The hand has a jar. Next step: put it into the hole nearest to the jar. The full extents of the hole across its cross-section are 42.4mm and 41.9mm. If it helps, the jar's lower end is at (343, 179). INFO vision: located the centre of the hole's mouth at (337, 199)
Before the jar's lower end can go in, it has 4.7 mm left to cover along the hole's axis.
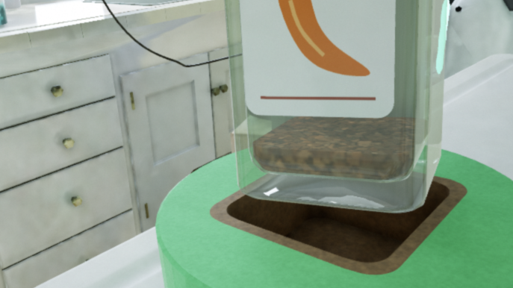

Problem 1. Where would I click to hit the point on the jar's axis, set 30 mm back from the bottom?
(342, 54)

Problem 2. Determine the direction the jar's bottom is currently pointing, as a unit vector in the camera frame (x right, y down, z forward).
[0.07, 0.96, 0.27]

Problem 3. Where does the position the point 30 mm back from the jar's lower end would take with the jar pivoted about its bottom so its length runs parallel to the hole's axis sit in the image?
(343, 56)

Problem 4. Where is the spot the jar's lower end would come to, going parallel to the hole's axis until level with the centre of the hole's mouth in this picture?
(343, 196)

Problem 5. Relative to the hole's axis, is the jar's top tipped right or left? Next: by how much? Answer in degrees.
left, 1°

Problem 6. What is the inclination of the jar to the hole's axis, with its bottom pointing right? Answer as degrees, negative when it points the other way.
+1

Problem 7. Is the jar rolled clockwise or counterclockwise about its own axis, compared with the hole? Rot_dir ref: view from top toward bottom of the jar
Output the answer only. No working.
counterclockwise

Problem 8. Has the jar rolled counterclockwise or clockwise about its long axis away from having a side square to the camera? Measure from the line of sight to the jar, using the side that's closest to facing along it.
clockwise

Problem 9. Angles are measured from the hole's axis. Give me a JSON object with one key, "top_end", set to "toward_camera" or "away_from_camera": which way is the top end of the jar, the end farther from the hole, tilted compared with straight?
{"top_end": "away_from_camera"}

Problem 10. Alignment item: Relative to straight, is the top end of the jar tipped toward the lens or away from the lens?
The top end is tipped 7° away from the lens.

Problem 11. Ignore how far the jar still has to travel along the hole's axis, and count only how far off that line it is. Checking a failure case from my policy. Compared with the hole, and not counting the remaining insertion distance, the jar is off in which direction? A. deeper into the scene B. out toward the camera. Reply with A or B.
A
